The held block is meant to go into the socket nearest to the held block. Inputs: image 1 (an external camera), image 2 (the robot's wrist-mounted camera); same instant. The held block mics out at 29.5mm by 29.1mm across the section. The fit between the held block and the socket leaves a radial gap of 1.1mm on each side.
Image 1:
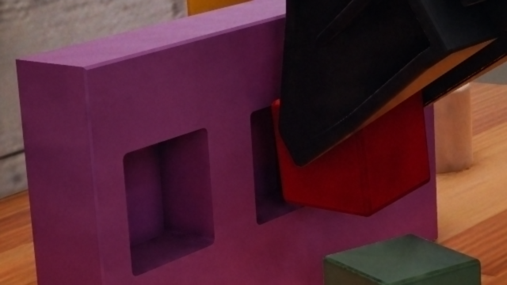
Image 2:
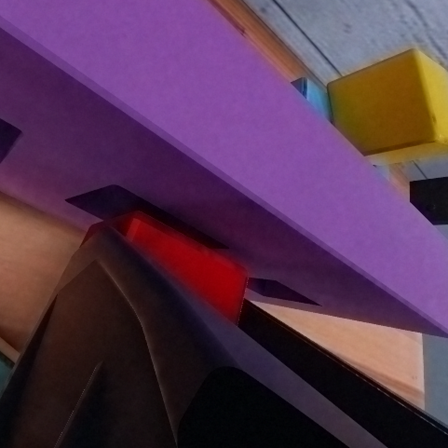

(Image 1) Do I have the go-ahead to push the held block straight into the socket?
Not yet. Turn the held block 6° clockwise, as seen from its rear end. Shift the held block 6.2 mm down in the image and 3.4 mm towards the camera. Then slide it straight in.
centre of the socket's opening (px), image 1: (289, 156)
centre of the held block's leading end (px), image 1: (308, 136)
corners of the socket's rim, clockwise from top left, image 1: (249, 112), (321, 89), (326, 197), (256, 226)
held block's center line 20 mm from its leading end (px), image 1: (366, 144)
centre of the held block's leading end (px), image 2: (164, 243)
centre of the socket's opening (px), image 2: (141, 222)
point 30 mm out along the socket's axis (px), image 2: (86, 364)
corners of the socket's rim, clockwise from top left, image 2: (63, 200), (115, 183), (232, 249), (157, 246)
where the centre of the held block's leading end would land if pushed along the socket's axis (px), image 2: (168, 230)
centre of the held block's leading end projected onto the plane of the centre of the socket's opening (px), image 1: (299, 135)

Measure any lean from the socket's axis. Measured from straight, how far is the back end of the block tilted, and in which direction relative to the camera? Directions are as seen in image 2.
2°, toward the camera
